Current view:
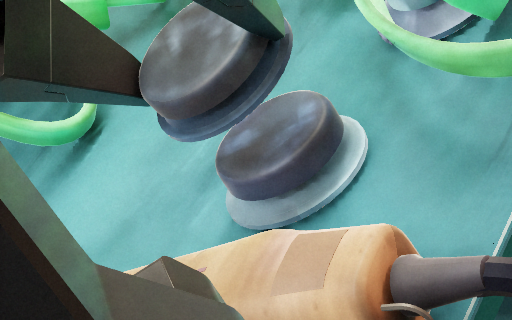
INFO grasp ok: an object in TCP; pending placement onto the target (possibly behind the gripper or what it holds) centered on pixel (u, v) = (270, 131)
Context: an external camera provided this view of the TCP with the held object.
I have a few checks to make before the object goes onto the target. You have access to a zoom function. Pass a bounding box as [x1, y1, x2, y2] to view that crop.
[120, 0, 400, 280]
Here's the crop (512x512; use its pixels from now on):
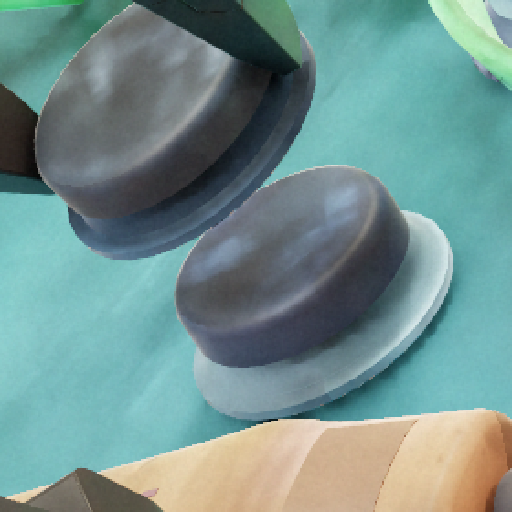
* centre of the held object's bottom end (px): (195, 141)
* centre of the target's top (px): (274, 240)
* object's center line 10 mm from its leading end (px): (163, 107)
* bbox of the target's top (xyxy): [172, 160, 377, 322]
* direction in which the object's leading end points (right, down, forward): [0.59, 0.59, 0.55]
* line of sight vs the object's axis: 58.8 degrees
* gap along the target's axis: 29.1 mm
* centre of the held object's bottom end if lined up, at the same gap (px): (198, 127)
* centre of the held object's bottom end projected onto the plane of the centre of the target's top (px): (271, 255)
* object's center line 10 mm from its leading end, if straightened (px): (168, 101)
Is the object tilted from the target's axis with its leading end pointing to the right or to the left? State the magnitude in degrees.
8.9 degrees right
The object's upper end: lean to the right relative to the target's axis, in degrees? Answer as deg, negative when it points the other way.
-8.9
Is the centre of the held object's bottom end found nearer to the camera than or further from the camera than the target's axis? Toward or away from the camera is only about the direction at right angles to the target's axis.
nearer
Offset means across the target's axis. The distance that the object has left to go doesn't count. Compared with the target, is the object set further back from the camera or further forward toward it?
Further forward
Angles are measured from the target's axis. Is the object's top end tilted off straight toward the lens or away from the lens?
Toward the lens, 4.3 degrees.
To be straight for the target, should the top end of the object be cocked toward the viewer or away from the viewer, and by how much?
Away from the viewer, 4.3°
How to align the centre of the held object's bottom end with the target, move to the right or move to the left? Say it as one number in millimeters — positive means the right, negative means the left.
2.0
